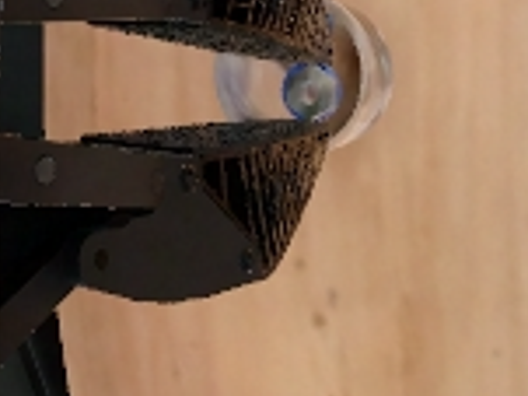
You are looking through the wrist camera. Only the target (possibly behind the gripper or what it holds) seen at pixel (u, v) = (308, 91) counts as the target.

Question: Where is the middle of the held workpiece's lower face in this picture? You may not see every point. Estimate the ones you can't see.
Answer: (315, 92)
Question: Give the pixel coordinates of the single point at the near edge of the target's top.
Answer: (337, 92)
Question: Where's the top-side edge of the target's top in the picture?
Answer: (309, 60)
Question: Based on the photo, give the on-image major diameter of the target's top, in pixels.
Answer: 61
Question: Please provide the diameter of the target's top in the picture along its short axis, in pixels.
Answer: 55
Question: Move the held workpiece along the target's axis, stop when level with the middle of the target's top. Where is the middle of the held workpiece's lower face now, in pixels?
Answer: (338, 93)
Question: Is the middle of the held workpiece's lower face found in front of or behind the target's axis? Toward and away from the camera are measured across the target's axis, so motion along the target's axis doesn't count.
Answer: in front
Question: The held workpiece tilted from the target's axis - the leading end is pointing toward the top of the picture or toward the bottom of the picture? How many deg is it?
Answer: Can't tell exactly from this view: somewhere between 7° up and 36° down. I'd look again from closer, or from another side.
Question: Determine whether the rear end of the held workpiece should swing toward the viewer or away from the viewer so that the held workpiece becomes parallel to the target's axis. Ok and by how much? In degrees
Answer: Hard to tell from this view: probably between 37° toward and 10° away. A closer look or another angle would help.
